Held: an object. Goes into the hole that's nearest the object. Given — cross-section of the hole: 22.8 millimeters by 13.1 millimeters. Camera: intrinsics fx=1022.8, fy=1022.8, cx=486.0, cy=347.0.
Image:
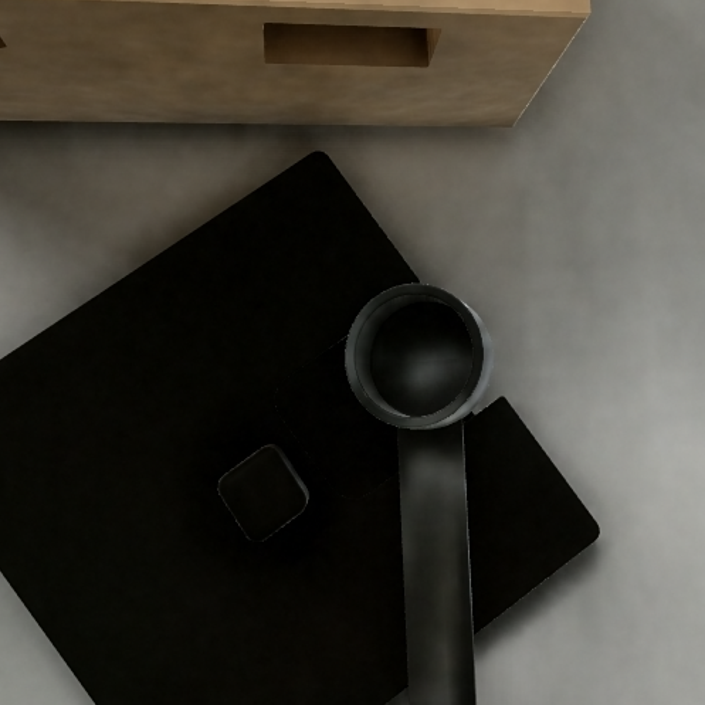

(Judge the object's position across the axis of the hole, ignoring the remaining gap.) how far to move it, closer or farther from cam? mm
closer, 4.2 mm
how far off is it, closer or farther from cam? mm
farther, 4.2 mm
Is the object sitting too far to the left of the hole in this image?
No
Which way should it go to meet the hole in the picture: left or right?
Left
